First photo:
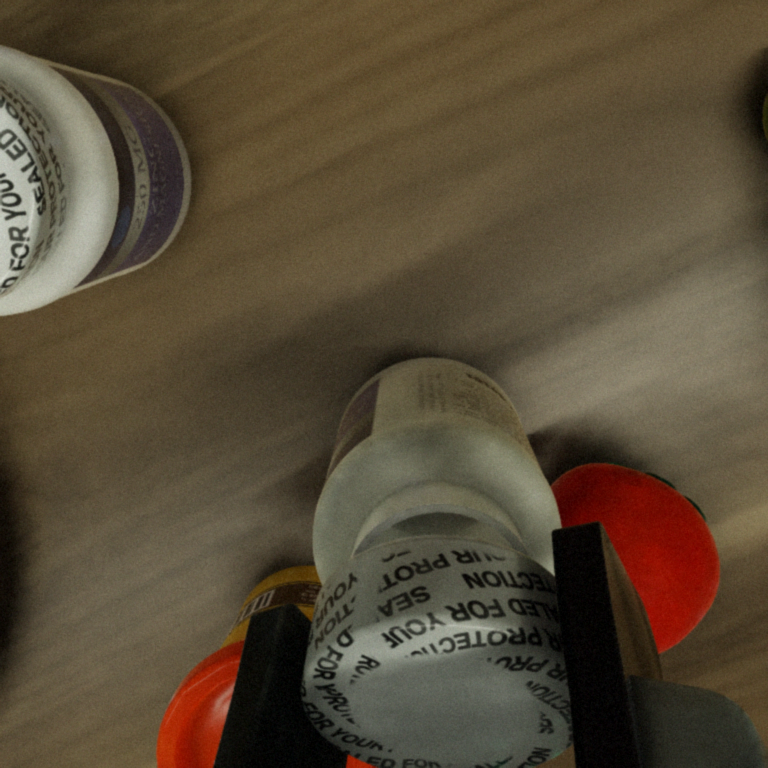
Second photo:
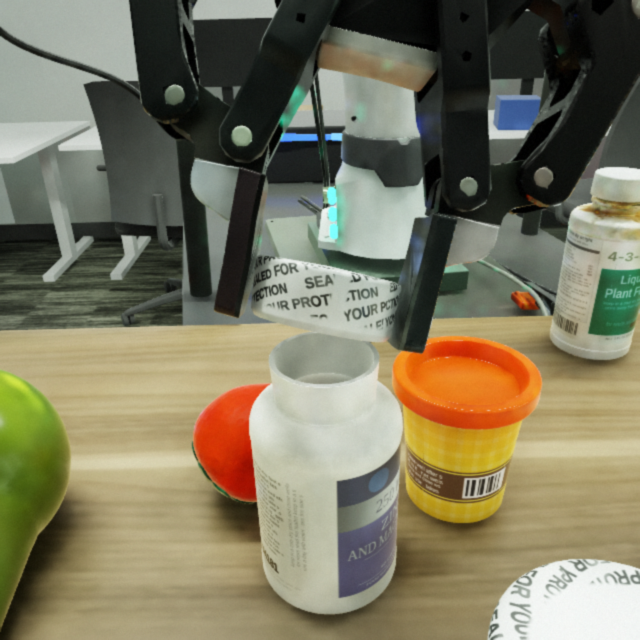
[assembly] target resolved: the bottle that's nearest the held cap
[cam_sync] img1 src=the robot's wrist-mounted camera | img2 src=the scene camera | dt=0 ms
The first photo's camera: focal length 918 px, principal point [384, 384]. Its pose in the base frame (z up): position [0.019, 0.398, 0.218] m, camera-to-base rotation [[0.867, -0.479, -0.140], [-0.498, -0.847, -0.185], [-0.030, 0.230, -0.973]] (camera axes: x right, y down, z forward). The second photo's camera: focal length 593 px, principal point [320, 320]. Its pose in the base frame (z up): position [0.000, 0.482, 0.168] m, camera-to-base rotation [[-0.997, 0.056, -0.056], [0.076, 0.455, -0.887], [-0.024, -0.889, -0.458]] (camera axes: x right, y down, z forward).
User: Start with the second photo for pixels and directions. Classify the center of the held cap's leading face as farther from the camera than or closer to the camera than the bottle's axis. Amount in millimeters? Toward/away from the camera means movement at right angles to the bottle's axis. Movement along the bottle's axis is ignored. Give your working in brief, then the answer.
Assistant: The second photo: leading end at [320, 328], bottle at [323, 356]
The first photo: leading end at [442, 613], bottle at [440, 595]
Let g be the gap along the axis, d the offset away from the second photo's camera, and s the offset to the right in the second photo
s ≈ -0.8 mm
In the second photo it looks 7.7 mm out along the axis: 0.86 g + 0.51 d = 7.7
In the first photo it looks 2.7 mm out along the axis: 0.44 g + 0.83 d + 0.33 s = 2.7
Solving: g = 10.0 mm, d = -1.7 mm
=> closer, 1.7 mm

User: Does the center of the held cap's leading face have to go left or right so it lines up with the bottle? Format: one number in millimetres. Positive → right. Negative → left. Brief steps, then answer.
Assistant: Leading end at [320, 328], bottle at [323, 356]
Gap along the axis ≈ 10.0 mm
Pushed straight on, it lands at [321, 359]
Its miss has a component of 2.8 px left
Scale that way ≈ 3.53 px/mm
Offset = 2.8 / 3.53 = 0.8 mm
=> 0.8

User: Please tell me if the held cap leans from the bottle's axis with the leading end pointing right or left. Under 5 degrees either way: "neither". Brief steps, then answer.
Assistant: Leading end at [320, 328]
10 mm back along its center line: [327, 292]
If it were straight, that would be at [319, 295]
The difference has a component of 7.9 px right
At about 3.7 px/mm, that's 7.9 / 3.7 = 2.1 mm
Its back end leans asin(2.1 / 10) = 12° that way, so its leading end points left
=> left

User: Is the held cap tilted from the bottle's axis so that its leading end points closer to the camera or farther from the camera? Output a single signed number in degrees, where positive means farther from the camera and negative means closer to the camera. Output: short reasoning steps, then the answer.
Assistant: If it were straight, the held cap would be seen about 62° from end-on
It's seen about 85° from end-on
Its back end leans 85 - 62 = 23° farther from the camera, so its leading end points closer to the camera
=> -23
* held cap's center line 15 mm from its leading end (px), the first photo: [442, 703]
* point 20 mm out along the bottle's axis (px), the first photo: [444, 660]
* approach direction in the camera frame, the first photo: [0.03, -0.23, 0.97]
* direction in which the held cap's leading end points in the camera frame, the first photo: [0.05, -0.63, 0.77]
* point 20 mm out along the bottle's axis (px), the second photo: [322, 292]
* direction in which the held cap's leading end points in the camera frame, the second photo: [-0.19, 0.98, 0.07]
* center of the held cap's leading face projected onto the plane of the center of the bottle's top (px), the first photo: [440, 584]

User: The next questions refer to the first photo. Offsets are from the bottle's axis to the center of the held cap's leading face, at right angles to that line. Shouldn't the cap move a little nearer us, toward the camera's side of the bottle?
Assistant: No

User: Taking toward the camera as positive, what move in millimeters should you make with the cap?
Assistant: -2.0 mm
